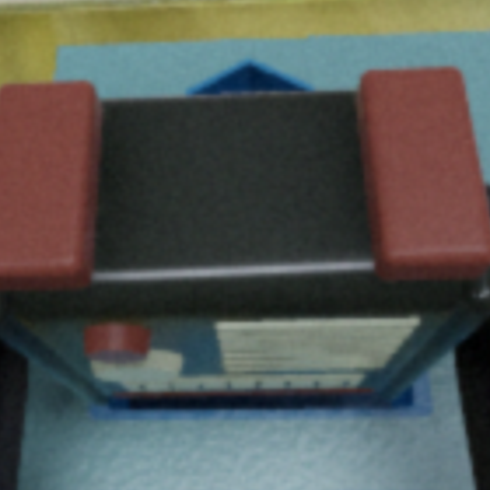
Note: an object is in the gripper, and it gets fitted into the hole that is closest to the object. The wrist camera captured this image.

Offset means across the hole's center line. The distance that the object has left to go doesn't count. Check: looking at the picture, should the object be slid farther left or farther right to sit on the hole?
Farther right
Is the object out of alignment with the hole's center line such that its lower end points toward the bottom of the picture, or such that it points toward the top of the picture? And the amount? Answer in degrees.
1° up
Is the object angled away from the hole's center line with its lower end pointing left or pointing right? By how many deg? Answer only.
0°
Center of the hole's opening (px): (256, 327)
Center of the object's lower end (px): (241, 325)
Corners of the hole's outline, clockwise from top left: (115, 255), (396, 249), (415, 408), (105, 410)
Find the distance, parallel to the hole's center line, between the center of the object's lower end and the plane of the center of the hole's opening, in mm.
Hard to tell when looking along the axis: about 0 to 3 mm. A look from the side would settle it.
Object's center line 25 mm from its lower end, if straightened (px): (236, 280)
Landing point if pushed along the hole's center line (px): (241, 326)
